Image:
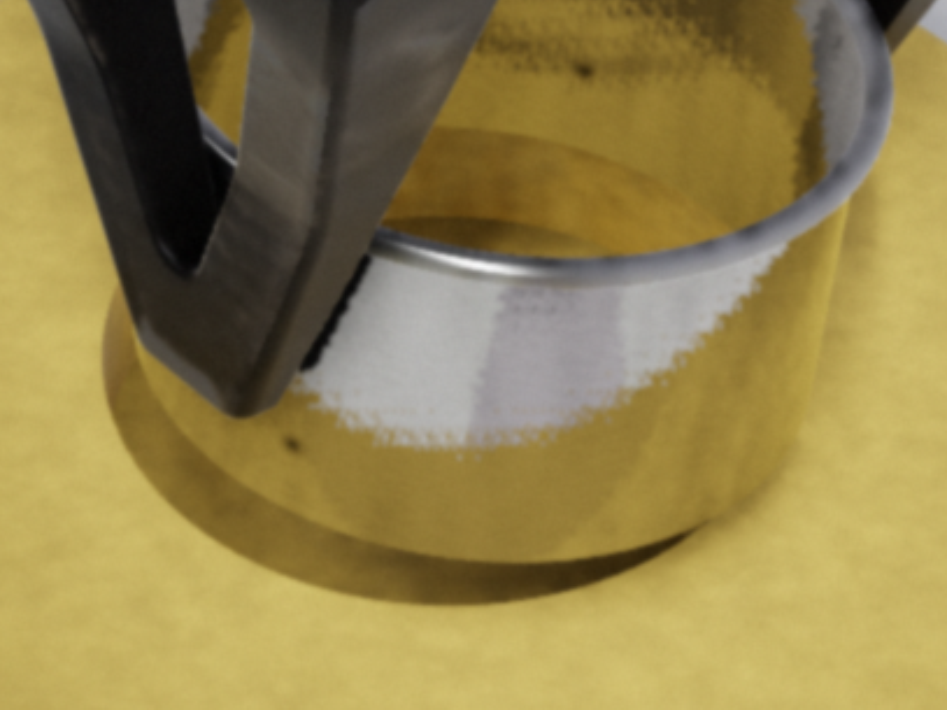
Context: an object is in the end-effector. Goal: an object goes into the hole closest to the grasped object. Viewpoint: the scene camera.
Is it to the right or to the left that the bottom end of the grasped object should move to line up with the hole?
left

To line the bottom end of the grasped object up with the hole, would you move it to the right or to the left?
left

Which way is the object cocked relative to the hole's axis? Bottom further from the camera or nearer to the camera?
nearer

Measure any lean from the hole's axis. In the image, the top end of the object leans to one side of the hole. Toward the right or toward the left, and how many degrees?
Toward the right, 5°

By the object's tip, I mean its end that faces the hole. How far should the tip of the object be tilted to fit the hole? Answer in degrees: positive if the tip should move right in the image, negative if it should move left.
+5°

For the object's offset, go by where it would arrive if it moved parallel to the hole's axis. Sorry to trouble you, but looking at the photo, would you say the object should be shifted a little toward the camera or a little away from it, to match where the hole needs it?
away

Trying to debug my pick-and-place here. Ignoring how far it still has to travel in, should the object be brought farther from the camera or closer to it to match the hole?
Farther
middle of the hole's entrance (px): [447, 348]
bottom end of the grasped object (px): [474, 332]
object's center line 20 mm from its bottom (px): [499, 167]
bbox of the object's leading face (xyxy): [132, 124, 810, 562]
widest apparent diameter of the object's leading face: 683 px
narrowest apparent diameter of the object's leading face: 430 px
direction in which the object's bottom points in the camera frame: [-0.14, 0.79, 0.60]
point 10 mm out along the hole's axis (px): [448, 275]
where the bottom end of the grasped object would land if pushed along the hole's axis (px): [473, 371]
